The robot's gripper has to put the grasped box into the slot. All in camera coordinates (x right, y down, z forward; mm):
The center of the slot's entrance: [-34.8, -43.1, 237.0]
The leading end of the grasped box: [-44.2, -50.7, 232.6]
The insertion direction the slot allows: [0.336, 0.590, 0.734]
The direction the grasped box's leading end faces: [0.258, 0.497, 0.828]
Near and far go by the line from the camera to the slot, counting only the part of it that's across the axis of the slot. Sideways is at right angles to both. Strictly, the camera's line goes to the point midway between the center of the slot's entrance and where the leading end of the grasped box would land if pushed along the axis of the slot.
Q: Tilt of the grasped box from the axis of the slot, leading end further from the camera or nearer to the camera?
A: further
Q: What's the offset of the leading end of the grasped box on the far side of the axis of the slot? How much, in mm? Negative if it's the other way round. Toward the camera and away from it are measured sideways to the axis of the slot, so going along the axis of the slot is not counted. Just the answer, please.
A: 5.5
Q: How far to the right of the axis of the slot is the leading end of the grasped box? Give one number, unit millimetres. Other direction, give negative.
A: -4.1
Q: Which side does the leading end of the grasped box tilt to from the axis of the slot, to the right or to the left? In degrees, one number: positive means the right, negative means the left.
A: -0.8
